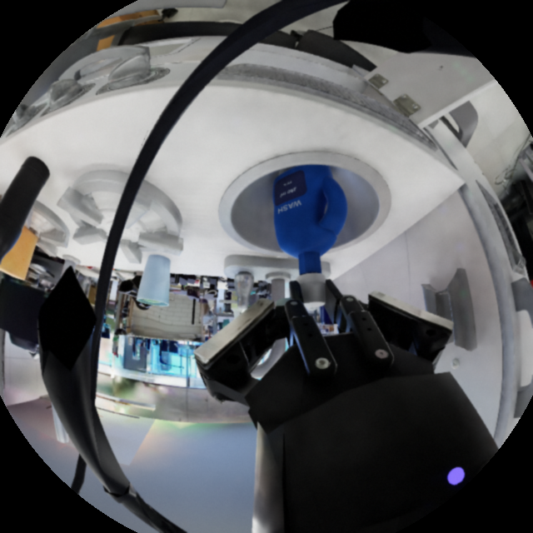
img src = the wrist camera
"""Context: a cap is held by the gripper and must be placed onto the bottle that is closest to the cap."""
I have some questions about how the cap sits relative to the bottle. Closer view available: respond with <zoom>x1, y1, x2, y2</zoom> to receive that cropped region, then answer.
<zoom>270, 250, 370, 350</zoom>
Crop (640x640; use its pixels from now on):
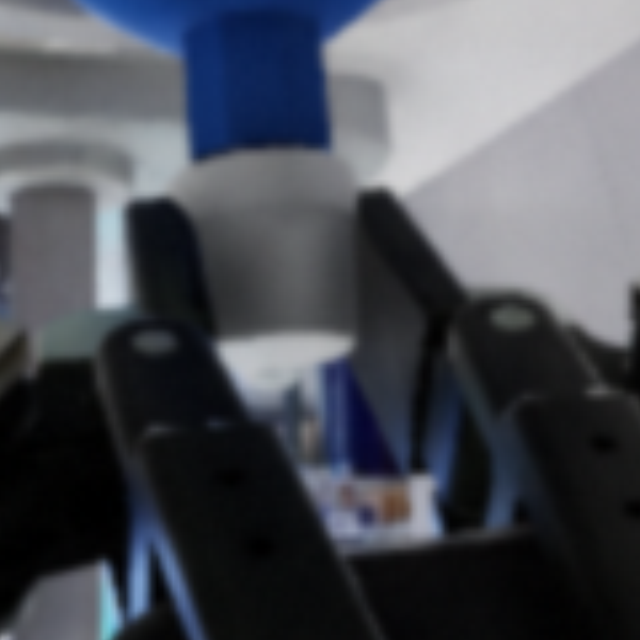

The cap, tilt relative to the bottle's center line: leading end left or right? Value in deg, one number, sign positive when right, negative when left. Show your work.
Leading end at (260, 183)
20 mm back along its center line: (272, 331)
If it were straight, that would be at (270, 333)
The difference has a component of 2.0 px right
At about 7.88 px/mm, that's 2.0 / 7.88 = 0.3 mm
Its back end leans asin(0.3 / 20) = 1° that way, so its leading end points left
=> -1

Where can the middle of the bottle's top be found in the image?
(261, 164)

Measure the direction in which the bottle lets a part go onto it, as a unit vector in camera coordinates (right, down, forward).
[0.00, -0.93, 0.36]

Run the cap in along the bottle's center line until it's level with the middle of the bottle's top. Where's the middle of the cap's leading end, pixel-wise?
(258, 159)

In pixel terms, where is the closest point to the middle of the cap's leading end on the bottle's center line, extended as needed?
(263, 187)

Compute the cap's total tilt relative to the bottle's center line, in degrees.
2
